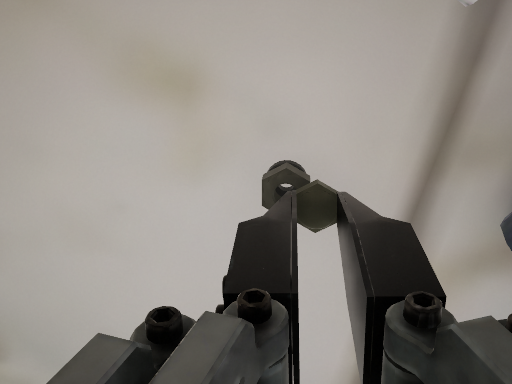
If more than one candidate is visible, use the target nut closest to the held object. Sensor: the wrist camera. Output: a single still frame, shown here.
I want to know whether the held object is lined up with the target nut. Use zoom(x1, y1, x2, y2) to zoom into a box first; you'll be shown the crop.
zoom(220, 100, 410, 290)
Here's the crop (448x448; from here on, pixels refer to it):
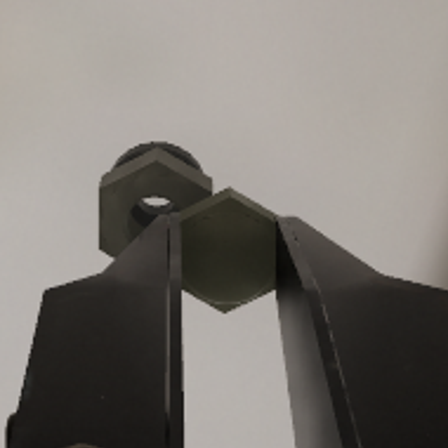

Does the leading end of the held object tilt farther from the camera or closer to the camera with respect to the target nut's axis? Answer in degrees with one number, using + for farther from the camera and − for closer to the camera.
+1

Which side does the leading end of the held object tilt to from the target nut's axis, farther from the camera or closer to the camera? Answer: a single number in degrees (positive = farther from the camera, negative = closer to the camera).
+1

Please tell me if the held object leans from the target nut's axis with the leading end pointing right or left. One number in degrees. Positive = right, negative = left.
-1

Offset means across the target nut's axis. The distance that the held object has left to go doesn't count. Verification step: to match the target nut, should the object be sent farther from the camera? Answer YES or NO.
NO

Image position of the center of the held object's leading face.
(225, 243)

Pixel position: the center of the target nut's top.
(155, 224)

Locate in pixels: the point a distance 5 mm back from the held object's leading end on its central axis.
(228, 259)

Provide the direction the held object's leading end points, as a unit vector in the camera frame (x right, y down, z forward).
[0.07, -0.36, 0.93]

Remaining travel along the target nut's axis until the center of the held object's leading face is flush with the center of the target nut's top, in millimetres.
2.4 mm

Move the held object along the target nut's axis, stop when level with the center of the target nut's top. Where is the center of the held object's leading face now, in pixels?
(225, 235)

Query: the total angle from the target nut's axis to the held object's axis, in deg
2°
